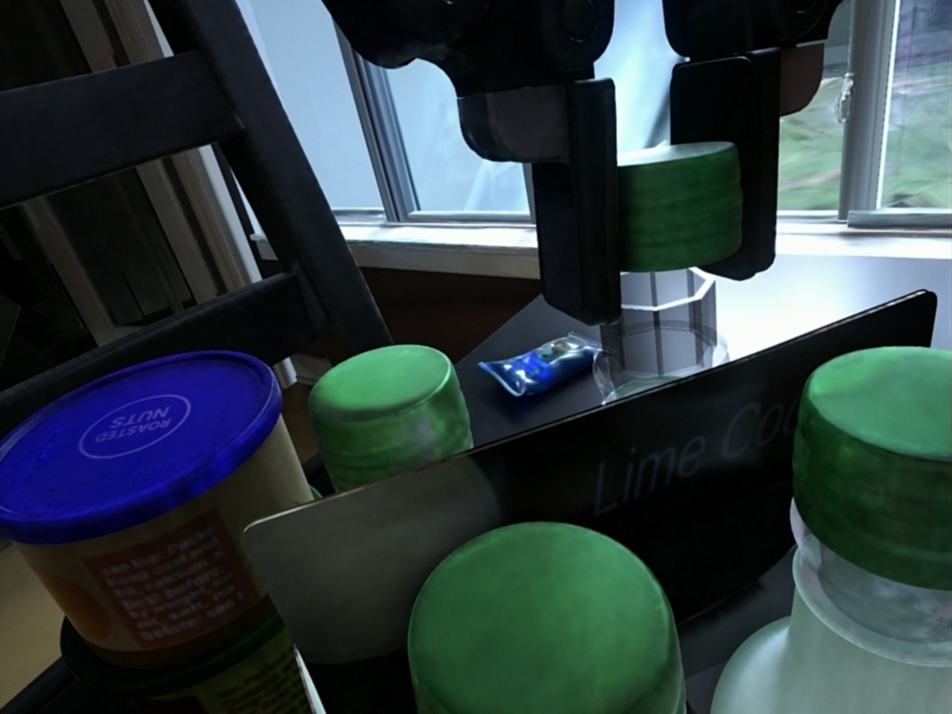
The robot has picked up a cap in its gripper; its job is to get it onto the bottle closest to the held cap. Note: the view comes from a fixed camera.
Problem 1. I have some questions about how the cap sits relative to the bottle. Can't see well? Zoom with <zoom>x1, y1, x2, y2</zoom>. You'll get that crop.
<zoom>510, 80, 790, 360</zoom>
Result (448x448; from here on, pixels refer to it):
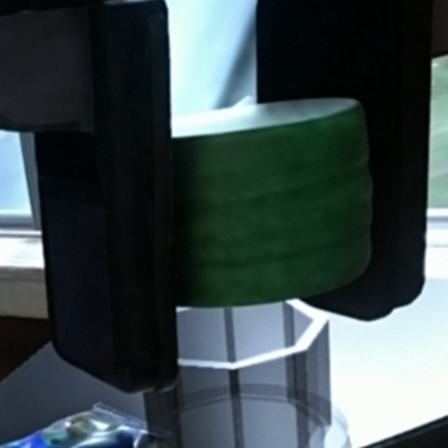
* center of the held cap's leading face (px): (246, 278)
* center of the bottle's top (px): (230, 328)
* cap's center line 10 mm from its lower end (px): (240, 188)
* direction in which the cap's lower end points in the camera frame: [0.17, 0.92, 0.36]
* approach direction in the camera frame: [0.20, 0.87, 0.46]
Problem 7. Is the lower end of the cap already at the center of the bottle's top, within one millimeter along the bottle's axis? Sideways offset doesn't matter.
no
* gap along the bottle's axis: 6 mm
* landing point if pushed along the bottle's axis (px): (249, 325)
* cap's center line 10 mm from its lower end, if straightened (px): (240, 191)
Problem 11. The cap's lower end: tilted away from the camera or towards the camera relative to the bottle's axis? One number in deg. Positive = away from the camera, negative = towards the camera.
-7
